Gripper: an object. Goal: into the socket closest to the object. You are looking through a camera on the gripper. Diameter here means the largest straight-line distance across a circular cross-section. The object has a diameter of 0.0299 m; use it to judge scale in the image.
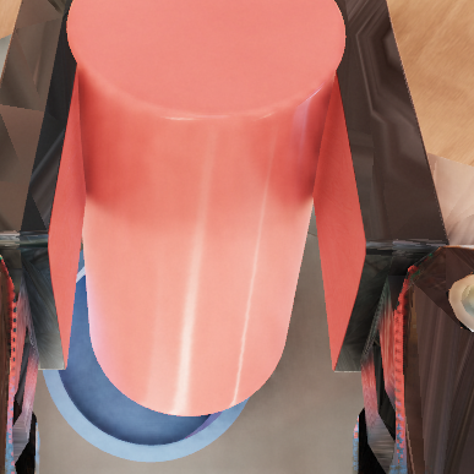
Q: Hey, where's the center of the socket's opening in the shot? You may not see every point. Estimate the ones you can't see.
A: (154, 335)
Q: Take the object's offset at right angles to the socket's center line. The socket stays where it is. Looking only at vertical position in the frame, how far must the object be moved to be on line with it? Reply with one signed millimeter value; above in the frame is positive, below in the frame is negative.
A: -1.2 mm
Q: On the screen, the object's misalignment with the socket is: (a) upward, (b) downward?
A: (a) upward
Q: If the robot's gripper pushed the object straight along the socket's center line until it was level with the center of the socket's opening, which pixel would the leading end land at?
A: (179, 328)
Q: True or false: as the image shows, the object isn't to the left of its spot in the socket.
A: True
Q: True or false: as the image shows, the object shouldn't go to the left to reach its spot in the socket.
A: False
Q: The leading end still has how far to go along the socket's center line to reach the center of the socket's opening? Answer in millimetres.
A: Can't tell exactly when looking along the axis: roughly 0 to 9 mm. A look from the side would settle it.
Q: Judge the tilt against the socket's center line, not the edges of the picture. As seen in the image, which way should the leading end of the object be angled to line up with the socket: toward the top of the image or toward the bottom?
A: top
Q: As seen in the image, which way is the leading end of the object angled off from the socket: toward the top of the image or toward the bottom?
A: bottom
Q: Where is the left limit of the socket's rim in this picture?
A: (54, 330)
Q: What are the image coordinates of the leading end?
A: (189, 319)
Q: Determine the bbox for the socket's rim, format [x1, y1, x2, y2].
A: [54, 237, 248, 445]
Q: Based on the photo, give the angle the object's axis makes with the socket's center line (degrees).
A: 22
